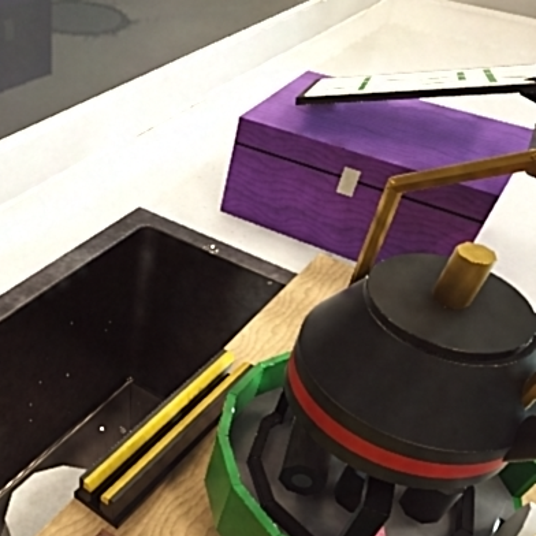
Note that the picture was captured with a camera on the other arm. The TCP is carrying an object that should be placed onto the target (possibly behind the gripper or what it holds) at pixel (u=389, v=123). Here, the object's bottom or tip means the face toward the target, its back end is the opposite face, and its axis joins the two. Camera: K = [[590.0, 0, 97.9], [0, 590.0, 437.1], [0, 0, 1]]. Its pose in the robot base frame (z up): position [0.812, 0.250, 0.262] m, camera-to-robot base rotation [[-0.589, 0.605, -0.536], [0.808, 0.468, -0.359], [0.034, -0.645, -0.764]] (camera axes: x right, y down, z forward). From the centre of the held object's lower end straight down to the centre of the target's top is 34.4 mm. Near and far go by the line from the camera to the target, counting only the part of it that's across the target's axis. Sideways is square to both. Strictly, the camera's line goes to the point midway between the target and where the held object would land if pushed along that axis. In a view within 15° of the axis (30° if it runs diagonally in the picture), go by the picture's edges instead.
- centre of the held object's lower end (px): (423, 88)
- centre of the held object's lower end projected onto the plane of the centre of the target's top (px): (405, 130)
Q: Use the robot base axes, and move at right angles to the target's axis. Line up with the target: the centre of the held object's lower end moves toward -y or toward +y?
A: -y
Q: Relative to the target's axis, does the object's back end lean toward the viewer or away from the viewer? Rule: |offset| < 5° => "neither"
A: away
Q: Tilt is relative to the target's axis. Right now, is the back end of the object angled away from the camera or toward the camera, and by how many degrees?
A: Away from the camera, 9.7 degrees
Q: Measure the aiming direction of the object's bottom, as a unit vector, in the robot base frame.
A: [0.12, 0.25, -0.96]
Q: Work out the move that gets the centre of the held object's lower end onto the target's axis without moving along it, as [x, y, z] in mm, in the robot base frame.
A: [-5.3, -16.8, 0.0]
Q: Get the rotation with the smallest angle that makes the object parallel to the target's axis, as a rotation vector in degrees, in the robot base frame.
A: [-15, 7, 0]
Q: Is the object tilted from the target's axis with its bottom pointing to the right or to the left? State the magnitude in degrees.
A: right, 13.3°
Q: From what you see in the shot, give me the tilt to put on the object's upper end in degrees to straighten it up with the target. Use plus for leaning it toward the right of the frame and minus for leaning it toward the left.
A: 13.3°
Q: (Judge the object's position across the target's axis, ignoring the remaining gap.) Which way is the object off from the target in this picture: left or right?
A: right
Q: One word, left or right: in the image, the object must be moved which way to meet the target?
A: left
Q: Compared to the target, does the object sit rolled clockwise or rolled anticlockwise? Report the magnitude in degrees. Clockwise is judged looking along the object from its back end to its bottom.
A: anticlockwise, 12.5°
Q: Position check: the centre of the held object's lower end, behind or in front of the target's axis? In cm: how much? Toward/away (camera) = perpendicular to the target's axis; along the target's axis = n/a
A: Can't tell exactly from this view: somewhere between 1.50 cm in front and 0.20 cm in front. I'd look again from closer, or from another side.
